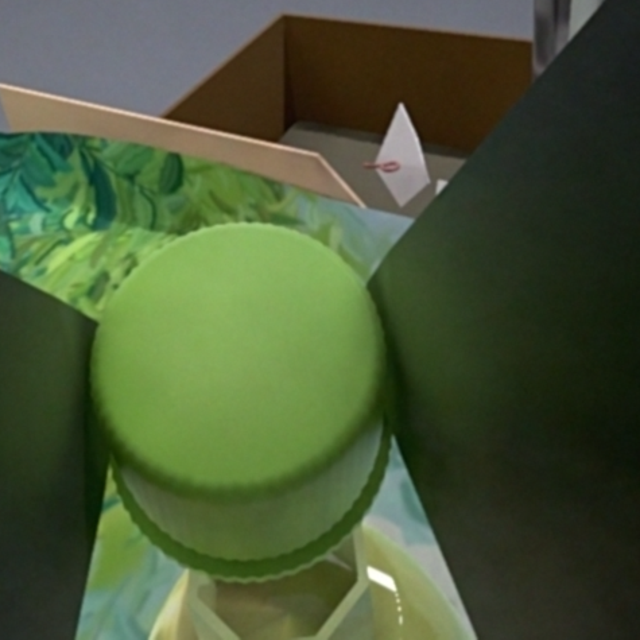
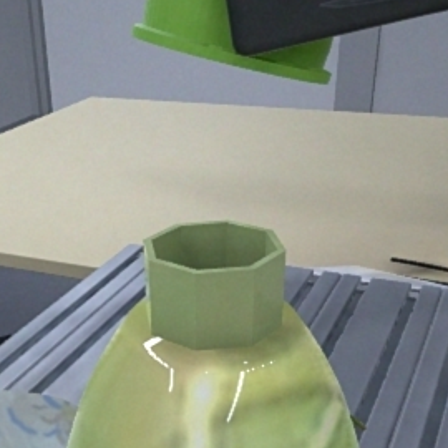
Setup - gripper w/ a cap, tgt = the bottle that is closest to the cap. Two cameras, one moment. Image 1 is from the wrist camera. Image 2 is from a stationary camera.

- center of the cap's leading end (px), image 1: (251, 422)
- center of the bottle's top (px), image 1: (277, 554)
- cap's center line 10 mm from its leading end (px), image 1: (244, 383)
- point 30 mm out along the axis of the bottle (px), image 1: (248, 414)
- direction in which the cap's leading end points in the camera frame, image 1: [0.05, 0.69, 0.72]
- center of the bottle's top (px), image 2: (212, 244)
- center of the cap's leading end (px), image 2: (229, 59)
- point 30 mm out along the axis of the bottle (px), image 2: (214, 72)
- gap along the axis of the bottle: 32 mm
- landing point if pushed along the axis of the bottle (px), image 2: (226, 242)
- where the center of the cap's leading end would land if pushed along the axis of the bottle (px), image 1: (281, 573)
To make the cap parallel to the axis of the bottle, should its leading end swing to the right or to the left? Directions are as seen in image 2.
right
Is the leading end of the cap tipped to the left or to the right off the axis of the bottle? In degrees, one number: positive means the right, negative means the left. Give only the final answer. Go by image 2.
-14
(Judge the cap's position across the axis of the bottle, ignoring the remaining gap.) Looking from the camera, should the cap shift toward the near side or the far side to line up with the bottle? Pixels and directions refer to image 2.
Near side
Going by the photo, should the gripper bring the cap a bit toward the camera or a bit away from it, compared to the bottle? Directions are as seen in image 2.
A bit toward the camera, 1 mm.
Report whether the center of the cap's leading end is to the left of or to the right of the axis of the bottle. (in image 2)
right
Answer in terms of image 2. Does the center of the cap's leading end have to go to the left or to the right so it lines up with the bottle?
left
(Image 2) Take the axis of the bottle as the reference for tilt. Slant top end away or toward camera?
toward
